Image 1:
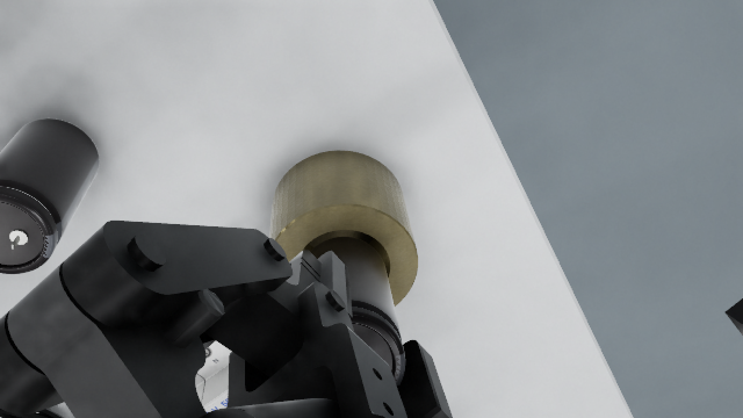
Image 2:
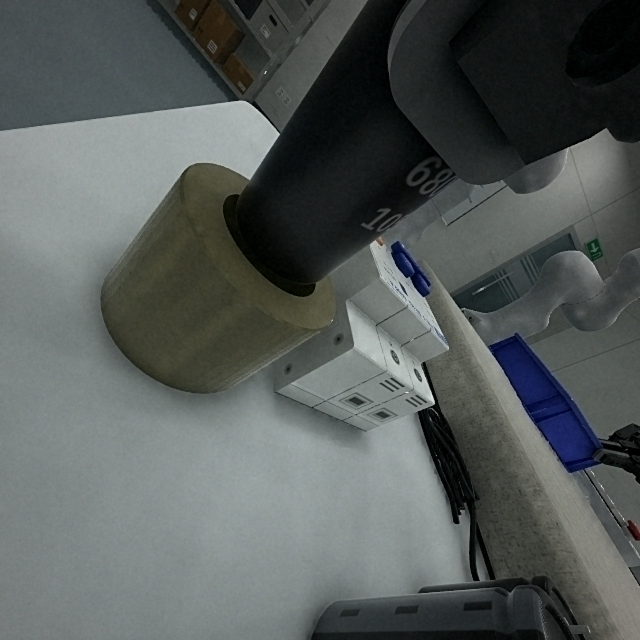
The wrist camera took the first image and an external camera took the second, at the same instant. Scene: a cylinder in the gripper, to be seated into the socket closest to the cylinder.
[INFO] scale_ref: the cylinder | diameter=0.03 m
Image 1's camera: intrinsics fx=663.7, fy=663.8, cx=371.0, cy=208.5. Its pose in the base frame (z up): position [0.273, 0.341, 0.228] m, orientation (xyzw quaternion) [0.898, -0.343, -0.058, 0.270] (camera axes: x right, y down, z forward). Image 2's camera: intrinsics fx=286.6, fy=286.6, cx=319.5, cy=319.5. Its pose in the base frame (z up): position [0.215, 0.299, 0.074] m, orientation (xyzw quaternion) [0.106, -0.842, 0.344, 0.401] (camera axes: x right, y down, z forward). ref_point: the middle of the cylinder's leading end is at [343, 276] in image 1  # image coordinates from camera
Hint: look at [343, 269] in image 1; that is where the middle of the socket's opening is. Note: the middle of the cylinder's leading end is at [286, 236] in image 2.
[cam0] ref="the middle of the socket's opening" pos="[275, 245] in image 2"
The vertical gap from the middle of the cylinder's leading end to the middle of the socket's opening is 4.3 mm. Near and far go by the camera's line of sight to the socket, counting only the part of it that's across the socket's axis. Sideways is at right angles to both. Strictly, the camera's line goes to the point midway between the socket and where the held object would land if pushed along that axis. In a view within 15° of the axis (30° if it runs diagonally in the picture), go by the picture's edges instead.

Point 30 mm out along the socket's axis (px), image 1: [347, 326]
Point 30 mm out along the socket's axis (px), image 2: [364, 165]
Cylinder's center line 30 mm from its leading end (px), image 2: [370, 149]
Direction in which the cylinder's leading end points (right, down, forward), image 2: [-0.63, 0.38, 0.68]
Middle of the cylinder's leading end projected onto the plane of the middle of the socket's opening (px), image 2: [275, 246]
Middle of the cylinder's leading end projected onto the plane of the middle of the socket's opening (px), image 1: [342, 269]

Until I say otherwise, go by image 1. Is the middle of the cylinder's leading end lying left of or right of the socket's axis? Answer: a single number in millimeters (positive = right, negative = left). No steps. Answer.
0

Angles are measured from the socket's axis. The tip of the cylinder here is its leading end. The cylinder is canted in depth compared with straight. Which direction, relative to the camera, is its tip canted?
Away from the camera

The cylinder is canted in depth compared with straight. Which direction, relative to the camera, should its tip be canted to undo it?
Toward the camera
